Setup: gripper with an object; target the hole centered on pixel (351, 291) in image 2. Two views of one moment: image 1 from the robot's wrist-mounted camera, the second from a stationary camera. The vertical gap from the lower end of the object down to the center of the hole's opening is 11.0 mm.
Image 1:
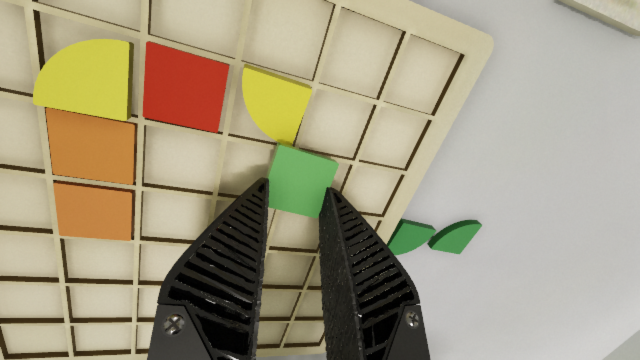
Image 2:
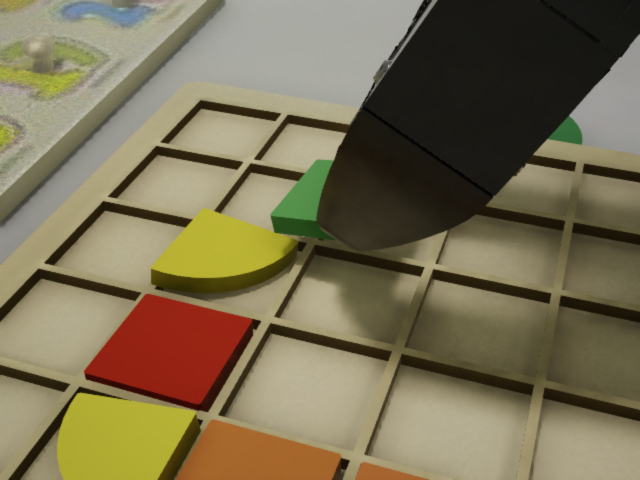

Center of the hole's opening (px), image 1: (254, 174)
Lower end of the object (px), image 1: (297, 180)
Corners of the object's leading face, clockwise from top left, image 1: (277, 141), (335, 160), (314, 213), (258, 200)
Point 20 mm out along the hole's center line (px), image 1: (255, 199)
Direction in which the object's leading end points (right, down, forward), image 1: [-0.26, -0.34, 0.90]
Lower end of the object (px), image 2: (346, 207)
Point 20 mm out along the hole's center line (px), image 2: (353, 220)
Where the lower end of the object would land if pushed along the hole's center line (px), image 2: (345, 244)
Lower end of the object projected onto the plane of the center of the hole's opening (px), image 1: (293, 168)
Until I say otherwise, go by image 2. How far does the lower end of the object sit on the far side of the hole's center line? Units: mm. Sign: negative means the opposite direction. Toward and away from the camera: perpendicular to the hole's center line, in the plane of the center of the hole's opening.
17.8
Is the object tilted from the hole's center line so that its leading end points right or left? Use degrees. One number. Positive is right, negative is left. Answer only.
10
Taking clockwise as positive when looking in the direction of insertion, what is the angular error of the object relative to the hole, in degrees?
6°
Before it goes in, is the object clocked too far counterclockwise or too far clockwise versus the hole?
clockwise
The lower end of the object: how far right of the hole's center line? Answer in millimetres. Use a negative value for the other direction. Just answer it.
-1.8
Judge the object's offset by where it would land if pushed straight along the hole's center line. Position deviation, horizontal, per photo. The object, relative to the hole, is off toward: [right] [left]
Left
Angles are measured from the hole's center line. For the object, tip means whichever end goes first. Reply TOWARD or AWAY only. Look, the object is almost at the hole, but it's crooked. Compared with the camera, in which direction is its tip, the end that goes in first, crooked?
TOWARD
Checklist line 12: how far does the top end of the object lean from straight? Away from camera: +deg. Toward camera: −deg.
3°
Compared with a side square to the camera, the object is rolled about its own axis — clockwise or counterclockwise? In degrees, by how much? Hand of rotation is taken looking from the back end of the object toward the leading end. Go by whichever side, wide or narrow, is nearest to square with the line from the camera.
Clockwise, 29 deg
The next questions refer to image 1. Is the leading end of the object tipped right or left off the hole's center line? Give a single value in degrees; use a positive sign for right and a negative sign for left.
-3
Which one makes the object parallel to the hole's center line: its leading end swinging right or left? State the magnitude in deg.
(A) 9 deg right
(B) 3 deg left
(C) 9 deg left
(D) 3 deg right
D
